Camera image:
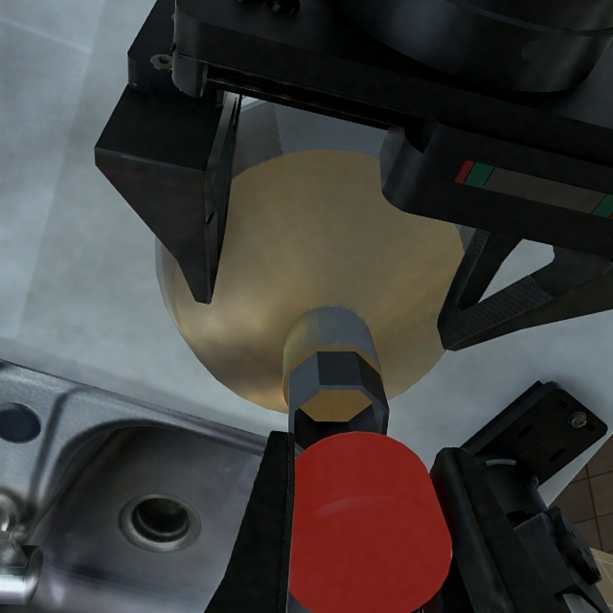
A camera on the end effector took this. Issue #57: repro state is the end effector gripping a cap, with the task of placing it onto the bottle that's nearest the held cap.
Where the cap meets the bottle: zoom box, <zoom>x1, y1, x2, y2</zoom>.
<zoom>220, 333, 500, 613</zoom>
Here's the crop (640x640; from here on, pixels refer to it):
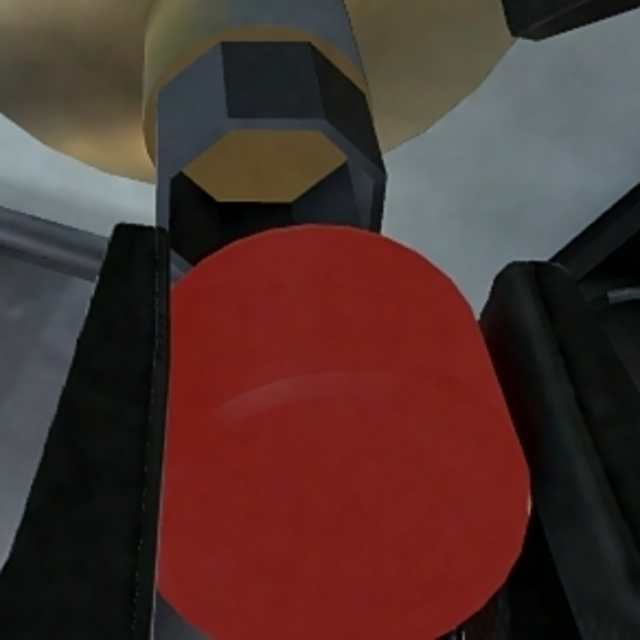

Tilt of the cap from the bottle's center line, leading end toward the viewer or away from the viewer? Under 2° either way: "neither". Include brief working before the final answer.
Leading end at (308, 359)
20 mm back along its center line: (335, 533)
If it were straight, that would be at (336, 546)
The difference has a component of 12.8 px toward the viewer
At about 8.67 px/mm, that's 12.8 / 8.67 = 1.5 mm
Its back end leans asin(1.5 / 20) = 4° that way, so its leading end points away from the viewer
Answer: away

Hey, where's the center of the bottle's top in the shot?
(270, 214)

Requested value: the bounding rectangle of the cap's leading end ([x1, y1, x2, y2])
[141, 218, 476, 487]

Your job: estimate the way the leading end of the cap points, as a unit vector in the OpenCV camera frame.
[-0.02, -0.37, 0.93]

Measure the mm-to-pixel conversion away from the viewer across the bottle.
7.3

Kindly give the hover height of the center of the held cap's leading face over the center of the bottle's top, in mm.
21.4

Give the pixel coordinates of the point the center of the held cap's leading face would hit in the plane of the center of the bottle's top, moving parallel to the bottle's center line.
(286, 213)

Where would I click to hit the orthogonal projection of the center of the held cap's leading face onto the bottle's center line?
(289, 360)
